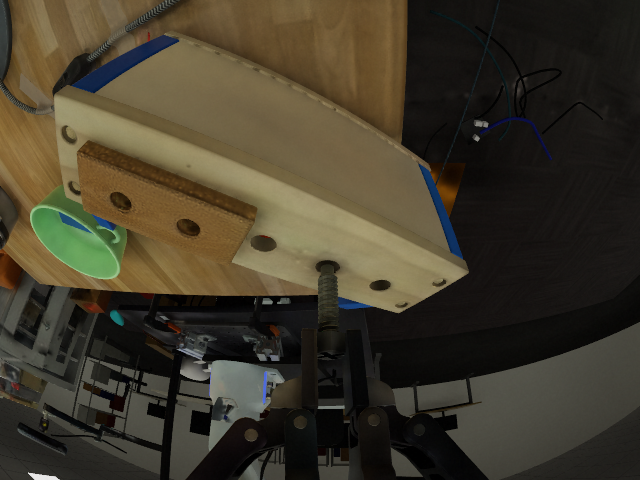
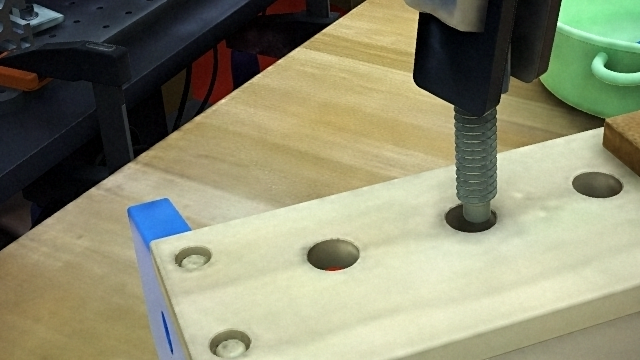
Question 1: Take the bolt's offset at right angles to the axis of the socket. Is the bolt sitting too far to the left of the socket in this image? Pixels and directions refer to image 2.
No

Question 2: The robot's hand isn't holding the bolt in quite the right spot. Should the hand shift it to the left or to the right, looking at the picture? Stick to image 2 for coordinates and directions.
It should shift it to the left.

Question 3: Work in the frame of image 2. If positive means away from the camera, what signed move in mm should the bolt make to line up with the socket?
+1 mm

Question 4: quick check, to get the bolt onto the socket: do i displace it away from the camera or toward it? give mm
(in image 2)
away from the camera, 1 mm

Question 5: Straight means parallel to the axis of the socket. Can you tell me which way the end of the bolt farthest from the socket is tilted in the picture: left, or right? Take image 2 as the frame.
Left

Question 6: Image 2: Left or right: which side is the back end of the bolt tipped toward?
Left

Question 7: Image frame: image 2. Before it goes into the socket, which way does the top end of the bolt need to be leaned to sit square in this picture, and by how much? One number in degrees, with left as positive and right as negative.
-2°
